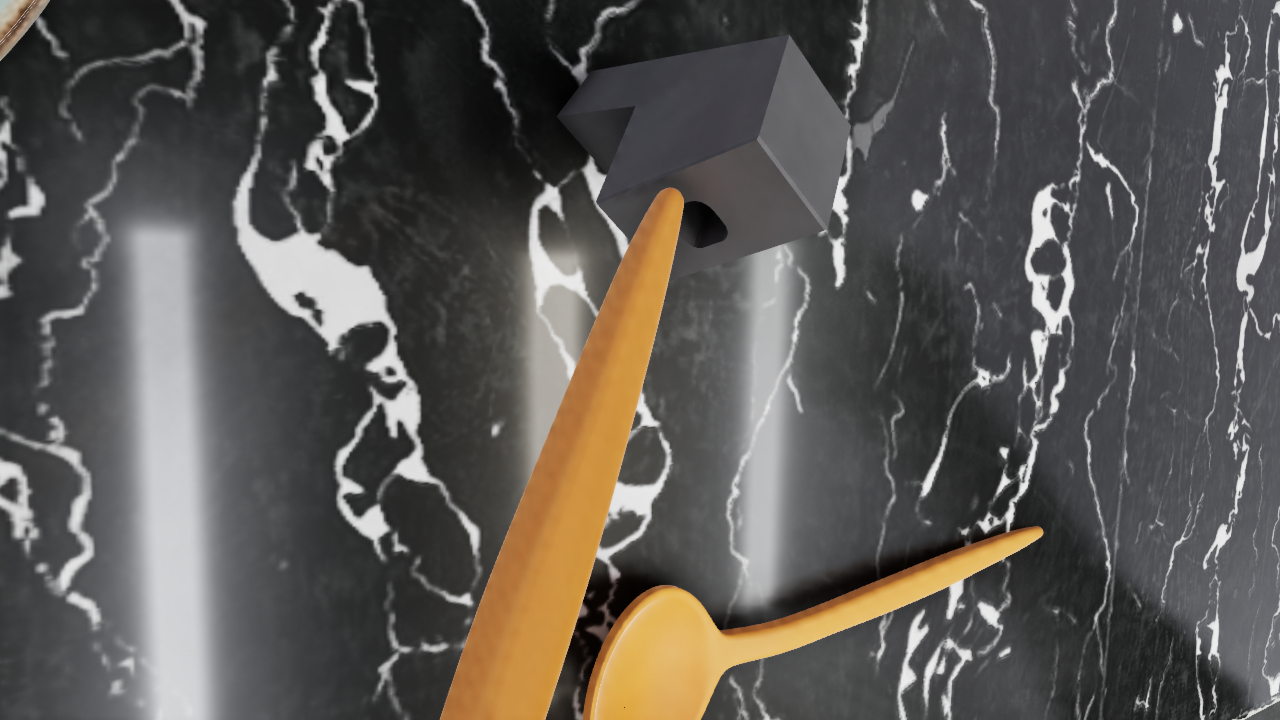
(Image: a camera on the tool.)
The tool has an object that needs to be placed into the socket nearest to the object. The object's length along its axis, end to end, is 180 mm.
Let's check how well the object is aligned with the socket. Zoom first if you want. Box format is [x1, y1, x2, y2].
[510, 90, 790, 370]
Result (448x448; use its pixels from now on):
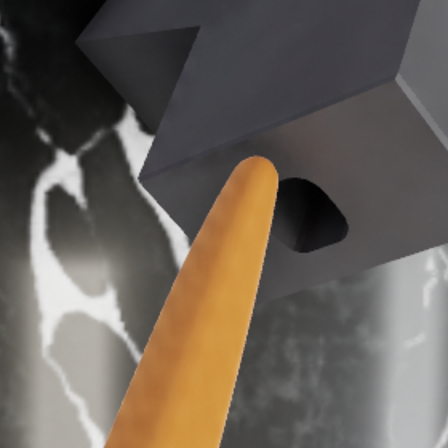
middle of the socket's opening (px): [298, 216]
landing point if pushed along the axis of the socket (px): [266, 149]
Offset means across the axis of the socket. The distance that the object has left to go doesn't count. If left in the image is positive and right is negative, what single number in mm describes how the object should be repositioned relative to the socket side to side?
-5.0 mm
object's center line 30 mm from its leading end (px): [189, 375]
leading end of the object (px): [260, 164]
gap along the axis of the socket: 2.1 mm
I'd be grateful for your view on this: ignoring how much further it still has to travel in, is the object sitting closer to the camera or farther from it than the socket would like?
closer
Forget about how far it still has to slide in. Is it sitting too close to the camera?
Yes
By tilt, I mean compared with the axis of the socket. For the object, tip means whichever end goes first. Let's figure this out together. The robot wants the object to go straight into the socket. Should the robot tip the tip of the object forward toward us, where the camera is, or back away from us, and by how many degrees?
Forward toward us, 8 degrees.
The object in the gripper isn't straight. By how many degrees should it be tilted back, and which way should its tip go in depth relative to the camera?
8°, tip toward the camera
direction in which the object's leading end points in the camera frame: [0.22, -0.69, 0.69]
